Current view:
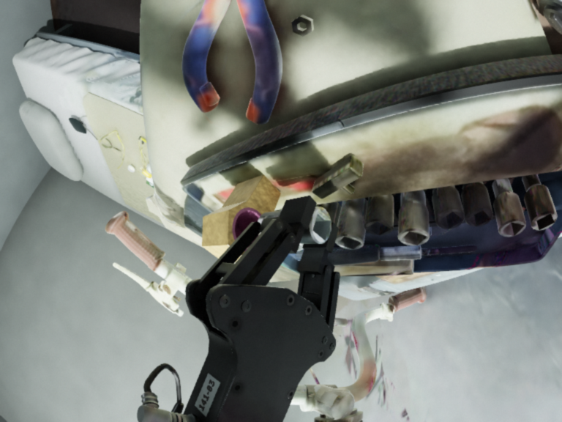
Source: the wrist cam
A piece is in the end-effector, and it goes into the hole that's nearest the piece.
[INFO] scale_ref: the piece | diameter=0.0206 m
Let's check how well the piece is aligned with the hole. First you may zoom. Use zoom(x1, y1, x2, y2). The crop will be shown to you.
zoom(200, 160, 350, 310)
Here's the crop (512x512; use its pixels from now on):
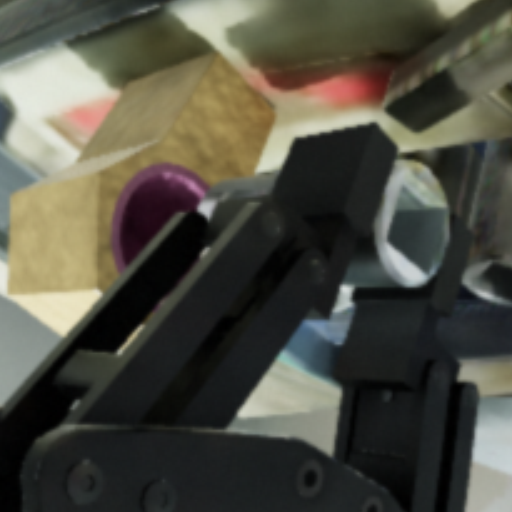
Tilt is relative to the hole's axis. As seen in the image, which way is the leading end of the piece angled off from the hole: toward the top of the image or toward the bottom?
top
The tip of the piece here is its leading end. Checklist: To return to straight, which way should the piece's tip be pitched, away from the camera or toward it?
The tip should be pitched 4° toward the camera.
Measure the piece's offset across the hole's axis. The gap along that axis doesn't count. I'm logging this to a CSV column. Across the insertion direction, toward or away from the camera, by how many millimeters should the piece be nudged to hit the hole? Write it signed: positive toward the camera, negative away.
9.3
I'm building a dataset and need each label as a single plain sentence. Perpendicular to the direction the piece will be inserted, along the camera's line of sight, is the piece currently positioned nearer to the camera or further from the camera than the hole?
It is positioned further from the camera.
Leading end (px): (232, 230)
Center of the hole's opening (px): (173, 240)
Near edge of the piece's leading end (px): (191, 235)
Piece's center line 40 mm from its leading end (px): (393, 224)
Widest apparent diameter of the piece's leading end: 104 px
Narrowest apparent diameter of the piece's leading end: 78 px
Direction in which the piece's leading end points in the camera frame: [-0.70, 0.07, 0.71]
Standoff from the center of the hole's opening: 7.3 mm
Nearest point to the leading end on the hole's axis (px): (198, 236)
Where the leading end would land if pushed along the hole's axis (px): (207, 234)
